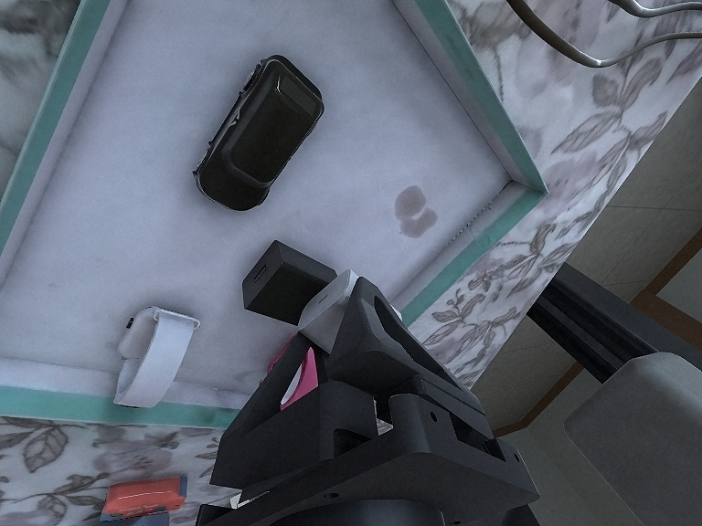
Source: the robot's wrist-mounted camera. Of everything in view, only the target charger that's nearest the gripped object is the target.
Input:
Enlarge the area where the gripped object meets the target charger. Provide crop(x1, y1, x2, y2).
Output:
crop(240, 180, 530, 470)
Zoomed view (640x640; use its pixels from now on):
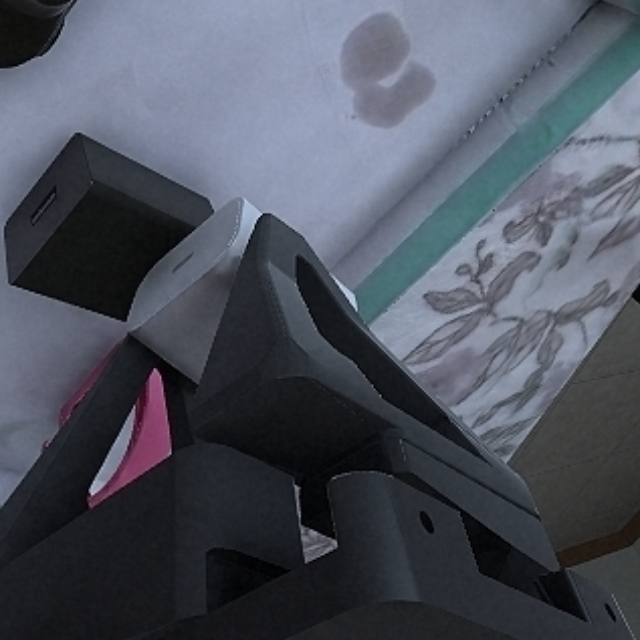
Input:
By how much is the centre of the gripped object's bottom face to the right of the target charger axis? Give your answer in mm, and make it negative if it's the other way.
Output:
30.9
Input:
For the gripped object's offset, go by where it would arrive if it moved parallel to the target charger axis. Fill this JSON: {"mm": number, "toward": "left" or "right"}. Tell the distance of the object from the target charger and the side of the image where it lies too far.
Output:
{"mm": 30.9, "toward": "right"}
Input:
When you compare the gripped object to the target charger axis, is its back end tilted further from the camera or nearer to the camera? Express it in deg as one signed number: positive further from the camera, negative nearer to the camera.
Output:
-14
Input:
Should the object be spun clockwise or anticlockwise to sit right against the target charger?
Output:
anticlockwise
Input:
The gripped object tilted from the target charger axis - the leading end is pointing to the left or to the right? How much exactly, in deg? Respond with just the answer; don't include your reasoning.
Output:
Right, 21°
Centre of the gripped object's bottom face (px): (246, 277)
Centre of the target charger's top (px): (126, 267)
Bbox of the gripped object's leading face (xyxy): [150, 194, 343, 350]
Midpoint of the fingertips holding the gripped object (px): (220, 274)
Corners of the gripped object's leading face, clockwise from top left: (150, 267), (236, 194), (343, 288), (256, 350)
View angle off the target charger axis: 44°
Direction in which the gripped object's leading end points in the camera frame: [0.07, -0.48, 0.87]
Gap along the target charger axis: 17.0 mm
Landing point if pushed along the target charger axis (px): (228, 239)
